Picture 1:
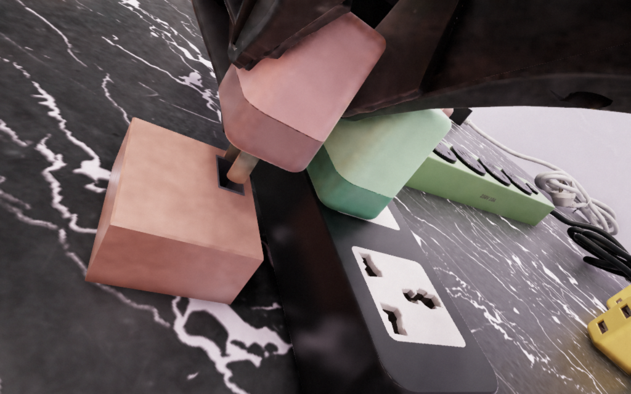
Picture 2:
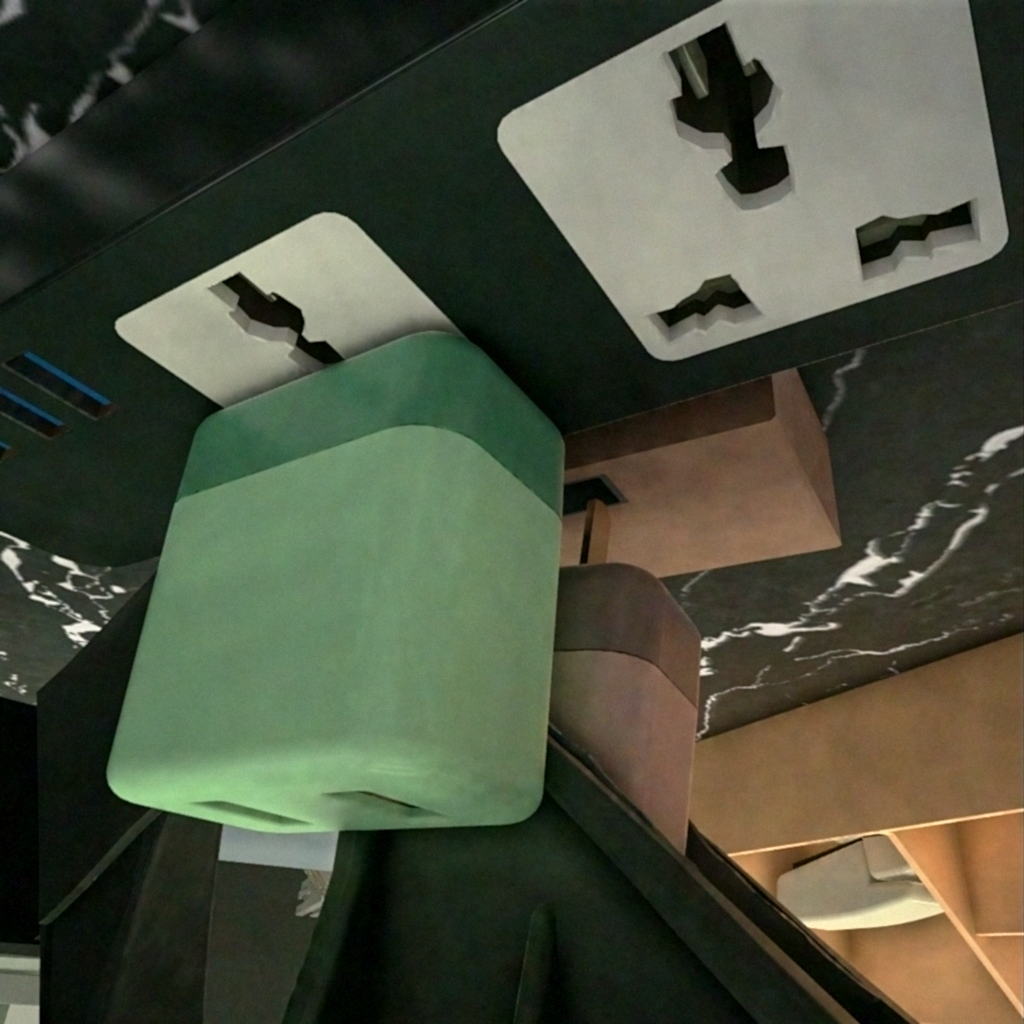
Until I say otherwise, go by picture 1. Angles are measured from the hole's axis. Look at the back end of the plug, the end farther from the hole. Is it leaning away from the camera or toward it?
Away
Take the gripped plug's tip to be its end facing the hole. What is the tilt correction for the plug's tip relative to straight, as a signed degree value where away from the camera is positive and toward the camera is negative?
+6°
